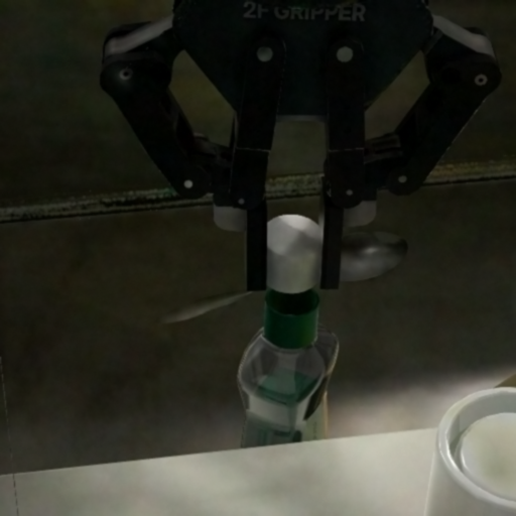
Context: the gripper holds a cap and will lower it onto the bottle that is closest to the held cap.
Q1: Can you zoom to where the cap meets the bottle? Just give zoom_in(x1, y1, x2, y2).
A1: zoom_in(200, 200, 350, 350)
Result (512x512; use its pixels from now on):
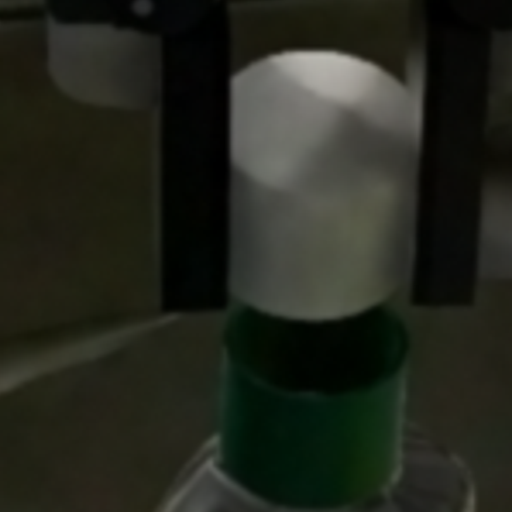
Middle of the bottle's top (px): (316, 339)
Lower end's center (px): (307, 243)
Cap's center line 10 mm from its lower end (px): (313, 179)
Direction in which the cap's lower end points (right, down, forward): [-0.04, 0.69, 0.72]
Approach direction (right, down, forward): [-0.03, 0.77, 0.64]
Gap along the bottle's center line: 12.2 mm
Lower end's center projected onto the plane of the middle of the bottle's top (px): (302, 328)

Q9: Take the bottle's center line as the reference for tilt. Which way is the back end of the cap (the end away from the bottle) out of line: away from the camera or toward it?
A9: Toward it

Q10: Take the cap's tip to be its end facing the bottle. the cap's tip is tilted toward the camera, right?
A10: no

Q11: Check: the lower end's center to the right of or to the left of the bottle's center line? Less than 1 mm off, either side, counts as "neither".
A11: Left

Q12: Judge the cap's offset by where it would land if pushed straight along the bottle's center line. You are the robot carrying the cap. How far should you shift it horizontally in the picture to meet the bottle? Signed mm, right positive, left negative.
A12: +1.5 mm

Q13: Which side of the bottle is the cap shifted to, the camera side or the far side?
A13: The far side, 1.8 mm.

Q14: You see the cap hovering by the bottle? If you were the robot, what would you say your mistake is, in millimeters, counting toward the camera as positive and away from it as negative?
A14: -1.8 mm

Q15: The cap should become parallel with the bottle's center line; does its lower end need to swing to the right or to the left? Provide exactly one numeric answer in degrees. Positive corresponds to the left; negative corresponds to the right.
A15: -1
